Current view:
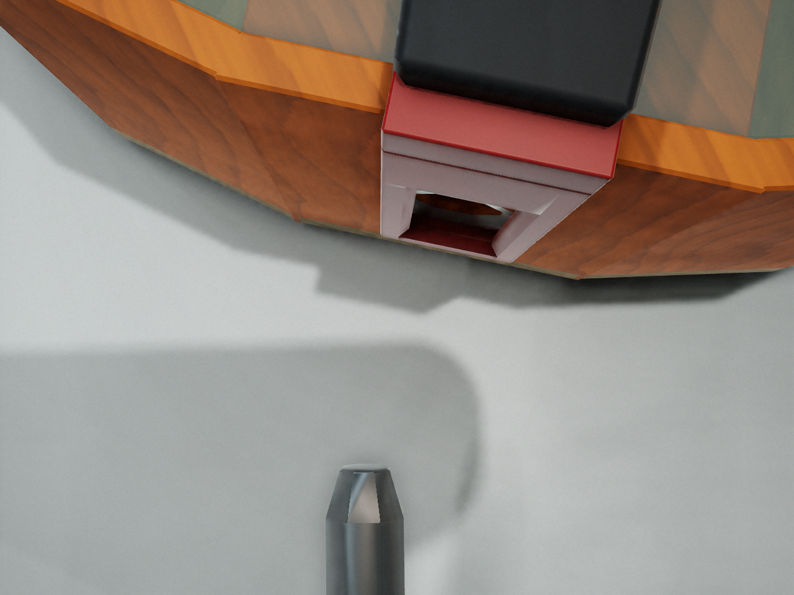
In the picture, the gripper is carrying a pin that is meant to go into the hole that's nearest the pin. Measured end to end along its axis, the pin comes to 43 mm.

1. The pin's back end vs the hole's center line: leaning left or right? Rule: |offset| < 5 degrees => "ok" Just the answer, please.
right

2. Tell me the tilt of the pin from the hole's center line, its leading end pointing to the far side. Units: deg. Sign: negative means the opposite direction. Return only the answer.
-2.1

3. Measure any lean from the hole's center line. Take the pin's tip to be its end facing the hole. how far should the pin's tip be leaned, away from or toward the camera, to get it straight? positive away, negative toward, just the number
+2.1°

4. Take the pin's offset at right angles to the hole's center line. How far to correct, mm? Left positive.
-4.6 mm

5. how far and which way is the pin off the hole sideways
4.6 mm left

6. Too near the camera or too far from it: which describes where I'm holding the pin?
Too far from it.
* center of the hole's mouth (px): (457, 226)
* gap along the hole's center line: 25.7 mm
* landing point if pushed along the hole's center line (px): (412, 228)
